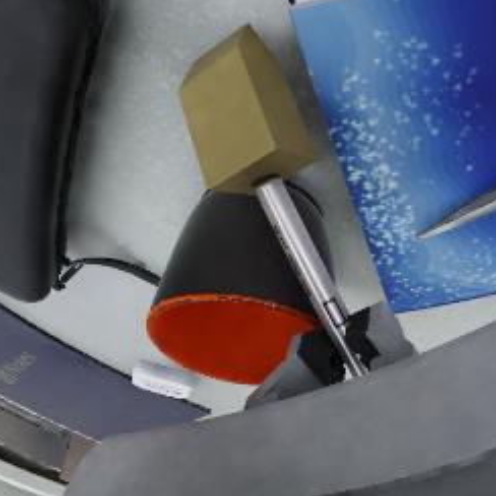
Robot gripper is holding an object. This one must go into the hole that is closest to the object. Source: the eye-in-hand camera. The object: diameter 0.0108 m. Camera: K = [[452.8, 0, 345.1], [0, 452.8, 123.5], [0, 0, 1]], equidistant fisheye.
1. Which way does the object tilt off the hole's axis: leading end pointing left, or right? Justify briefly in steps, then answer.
Leading end at (267, 183)
50 mm back along its center line: (327, 302)
If it were straight, that would be at (318, 308)
The difference has a component of 11.1 px right
At about 2.76 px/mm, that's 11.1 / 2.76 = 4.0 mm
Its rear end leans asin(4.0 / 50) = 5° that way, so its leading end points left
Answer: Left

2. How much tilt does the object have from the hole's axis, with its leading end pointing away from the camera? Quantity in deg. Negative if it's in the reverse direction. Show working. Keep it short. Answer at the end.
If it were straight, the object would be seen about 72° from end-on
It's seen about 82° from end-on
Its rear end leans 82 - 72 = 10° away from the camera, so its leading end points toward the camera
Answer: -10
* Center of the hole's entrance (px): (265, 180)
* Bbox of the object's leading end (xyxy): [254, 176, 280, 189]
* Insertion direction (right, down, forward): [-0.40, -0.85, 0.35]
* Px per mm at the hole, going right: 2.6
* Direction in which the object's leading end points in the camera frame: [-0.45, -0.87, 0.18]
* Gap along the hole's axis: 2.8 mm
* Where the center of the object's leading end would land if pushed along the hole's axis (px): (264, 176)
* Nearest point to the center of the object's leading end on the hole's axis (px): (267, 187)
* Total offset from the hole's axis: 4.8 mm
